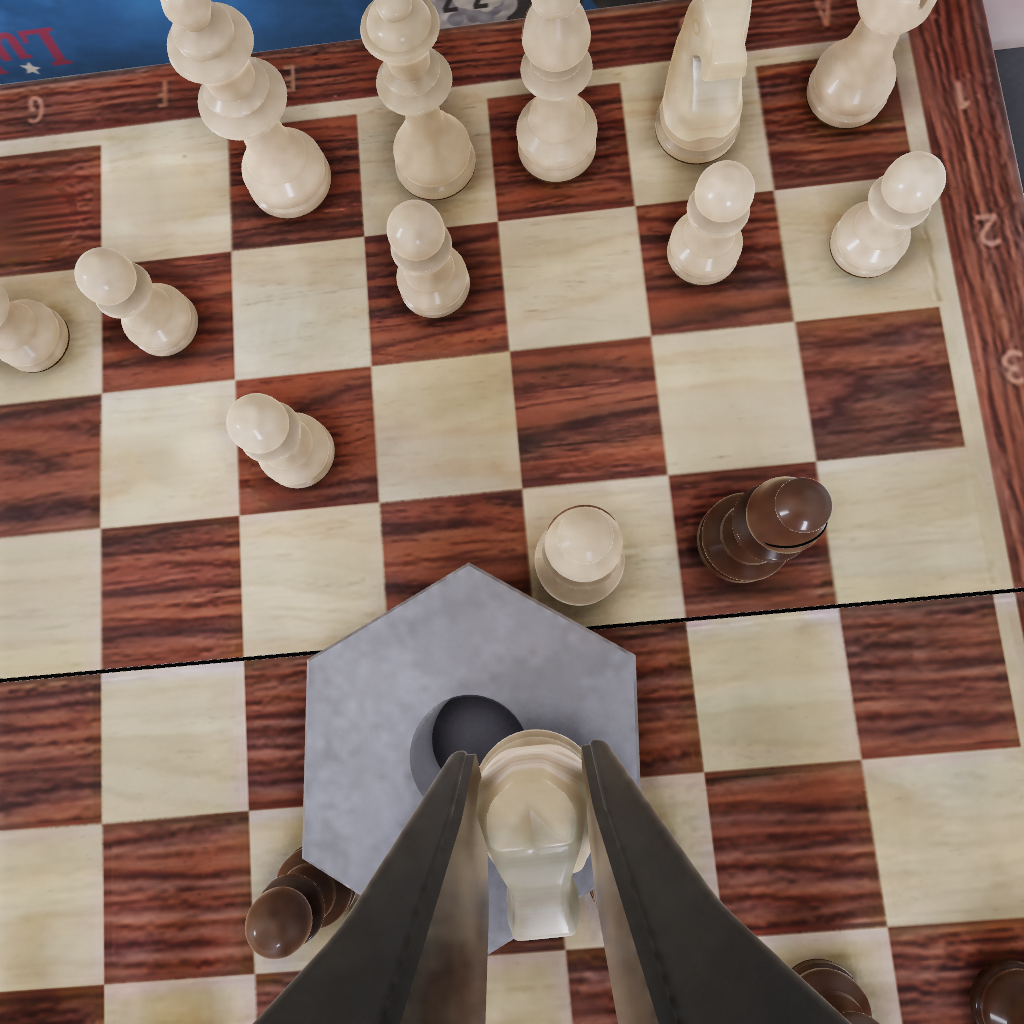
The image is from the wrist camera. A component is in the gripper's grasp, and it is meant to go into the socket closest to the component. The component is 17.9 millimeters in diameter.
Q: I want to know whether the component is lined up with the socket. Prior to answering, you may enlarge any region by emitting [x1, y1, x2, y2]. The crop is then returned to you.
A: [290, 550, 740, 1000]
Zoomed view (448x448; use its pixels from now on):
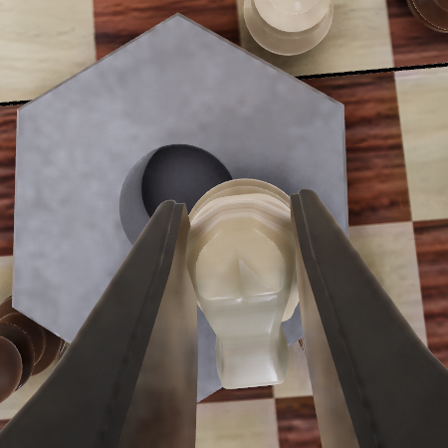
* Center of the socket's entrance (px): (178, 205)
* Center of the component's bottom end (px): (245, 242)
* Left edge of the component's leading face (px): (183, 241)
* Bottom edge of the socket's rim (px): (178, 268)
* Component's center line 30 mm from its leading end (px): (245, 304)
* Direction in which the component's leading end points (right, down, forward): [0.03, 0.14, 0.99]
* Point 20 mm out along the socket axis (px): (161, 228)
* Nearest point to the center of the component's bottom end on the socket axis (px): (171, 214)
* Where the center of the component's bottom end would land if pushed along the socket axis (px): (247, 231)
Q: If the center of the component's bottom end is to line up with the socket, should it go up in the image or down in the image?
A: Up
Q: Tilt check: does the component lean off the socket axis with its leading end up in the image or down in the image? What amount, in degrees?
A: Up, 1°
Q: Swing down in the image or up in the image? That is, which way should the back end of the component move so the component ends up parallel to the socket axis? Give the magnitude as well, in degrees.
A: Up, 1°
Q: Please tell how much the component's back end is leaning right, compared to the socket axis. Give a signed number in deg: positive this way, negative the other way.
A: +1
